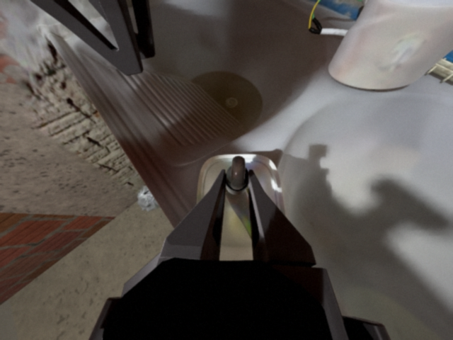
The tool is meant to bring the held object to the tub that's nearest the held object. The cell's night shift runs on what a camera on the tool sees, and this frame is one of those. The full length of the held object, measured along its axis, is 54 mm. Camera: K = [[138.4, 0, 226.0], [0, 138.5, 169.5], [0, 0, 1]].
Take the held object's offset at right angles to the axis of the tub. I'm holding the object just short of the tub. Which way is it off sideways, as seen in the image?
Left.
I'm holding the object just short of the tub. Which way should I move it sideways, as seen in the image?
Right.
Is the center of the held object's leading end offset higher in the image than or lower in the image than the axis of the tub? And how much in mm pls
higher, 21.2 mm
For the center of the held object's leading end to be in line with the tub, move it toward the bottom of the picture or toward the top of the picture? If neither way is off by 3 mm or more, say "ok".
down
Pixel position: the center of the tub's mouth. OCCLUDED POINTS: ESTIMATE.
x=239, y=204
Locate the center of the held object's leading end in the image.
x=236, y=184
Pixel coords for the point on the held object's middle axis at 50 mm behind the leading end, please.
x=238, y=167
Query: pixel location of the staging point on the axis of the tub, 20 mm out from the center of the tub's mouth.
x=240, y=202
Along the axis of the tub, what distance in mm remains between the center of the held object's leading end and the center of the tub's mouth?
Unclear from nearly end-on: roughly 0 to 10 mm. A side view would settle it.
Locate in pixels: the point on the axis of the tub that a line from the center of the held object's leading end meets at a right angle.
x=239, y=204
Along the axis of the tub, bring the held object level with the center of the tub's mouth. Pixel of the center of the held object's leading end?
x=236, y=184
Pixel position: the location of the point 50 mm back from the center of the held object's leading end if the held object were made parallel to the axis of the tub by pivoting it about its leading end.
x=238, y=166
